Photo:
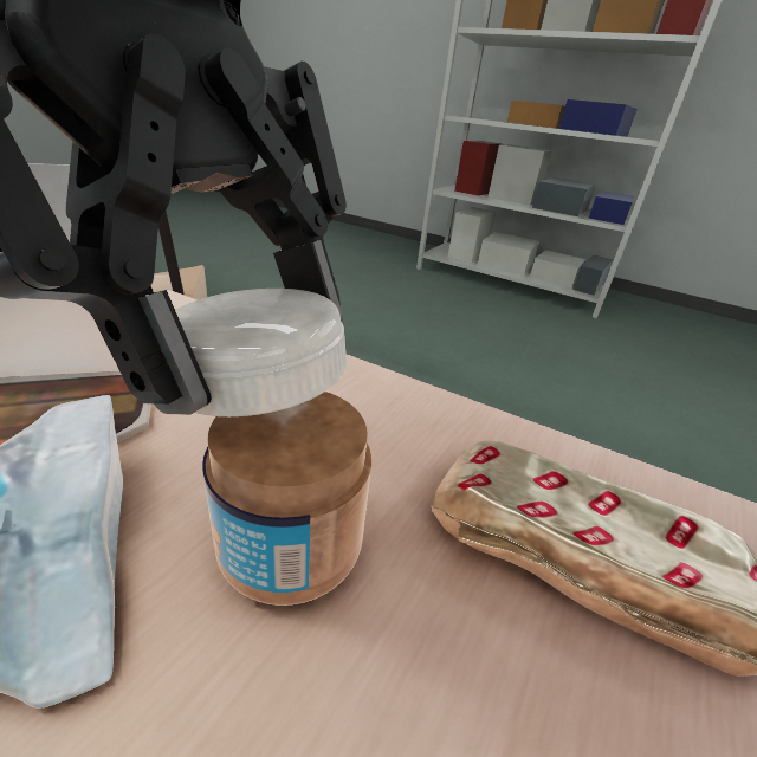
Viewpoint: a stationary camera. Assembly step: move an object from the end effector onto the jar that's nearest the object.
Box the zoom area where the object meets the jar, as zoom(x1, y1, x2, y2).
zoom(120, 250, 470, 600)
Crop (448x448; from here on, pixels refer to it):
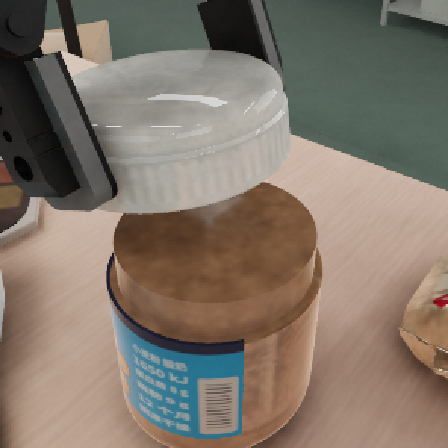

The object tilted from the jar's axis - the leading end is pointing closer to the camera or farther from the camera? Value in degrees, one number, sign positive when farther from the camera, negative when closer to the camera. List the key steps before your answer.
If it were straight, the object would be seen about 59° from end-on
It's seen about 65° from end-on
Its top leans 65 - 59 = 6° farther from the camera, so its leading end points closer to the camera
Answer: -6

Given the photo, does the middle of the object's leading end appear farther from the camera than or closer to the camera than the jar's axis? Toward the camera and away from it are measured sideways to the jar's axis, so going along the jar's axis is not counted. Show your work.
Leading end at (178, 153), jar at (218, 229)
Gap along the axis ≈ 18.9 mm
Pushed straight on, it lands at (181, 202)
Its miss has a component of 29.0 px farther from the camera
Scale that way ≈ 1.9 px/mm
Offset = 29.0 / 1.9 = 15.3 mm
Answer: farther

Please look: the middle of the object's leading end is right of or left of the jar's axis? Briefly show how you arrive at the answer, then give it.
Leading end at (178, 153), jar at (218, 229)
Gap along the axis ≈ 18.9 mm
Pushed straight on, it lands at (181, 202)
Its miss has a component of 36.5 px left
Scale that way ≈ 3.2 px/mm
Offset = 36.5 / 3.2 = 11.4 mm
Answer: left

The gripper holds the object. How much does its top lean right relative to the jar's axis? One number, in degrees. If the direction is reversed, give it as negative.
-7

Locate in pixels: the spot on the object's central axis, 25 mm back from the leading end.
(164, 77)

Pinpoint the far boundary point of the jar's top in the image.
(214, 174)

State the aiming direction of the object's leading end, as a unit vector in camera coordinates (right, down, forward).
[0.04, 0.88, 0.47]

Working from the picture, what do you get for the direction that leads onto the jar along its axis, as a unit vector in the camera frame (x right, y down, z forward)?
[-0.10, 0.84, 0.53]

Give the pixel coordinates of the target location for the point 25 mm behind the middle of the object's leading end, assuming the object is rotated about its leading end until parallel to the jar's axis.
(174, 79)

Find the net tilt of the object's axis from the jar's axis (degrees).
9 degrees
